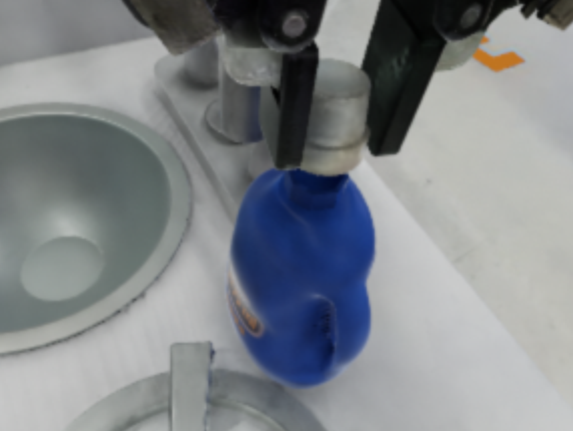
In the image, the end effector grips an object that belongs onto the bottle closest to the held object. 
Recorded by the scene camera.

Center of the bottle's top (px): (317, 170)
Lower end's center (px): (322, 147)
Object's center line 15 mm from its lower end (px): (330, 105)
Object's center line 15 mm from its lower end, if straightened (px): (330, 107)
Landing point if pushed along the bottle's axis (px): (317, 171)
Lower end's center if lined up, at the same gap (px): (323, 145)
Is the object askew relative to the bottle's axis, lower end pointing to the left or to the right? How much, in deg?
1° right
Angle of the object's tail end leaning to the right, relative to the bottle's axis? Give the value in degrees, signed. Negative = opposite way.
-1
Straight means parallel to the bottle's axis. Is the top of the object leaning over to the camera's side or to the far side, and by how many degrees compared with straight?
To the far side, 4 degrees.
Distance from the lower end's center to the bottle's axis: 0.6 mm
